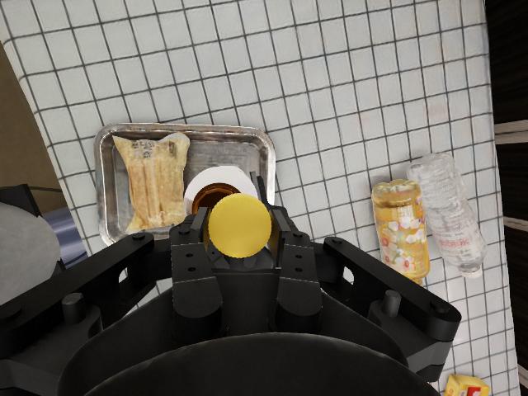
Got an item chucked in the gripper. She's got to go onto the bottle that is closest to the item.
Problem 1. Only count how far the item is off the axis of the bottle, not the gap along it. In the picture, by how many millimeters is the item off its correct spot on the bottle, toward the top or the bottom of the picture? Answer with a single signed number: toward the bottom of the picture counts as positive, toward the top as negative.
+4.5 mm
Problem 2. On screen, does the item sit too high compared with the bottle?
No
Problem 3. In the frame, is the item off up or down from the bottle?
down
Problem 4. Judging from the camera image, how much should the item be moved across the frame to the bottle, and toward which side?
14.6 mm toward the left
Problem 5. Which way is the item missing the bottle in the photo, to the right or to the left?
It's missing it to the right.
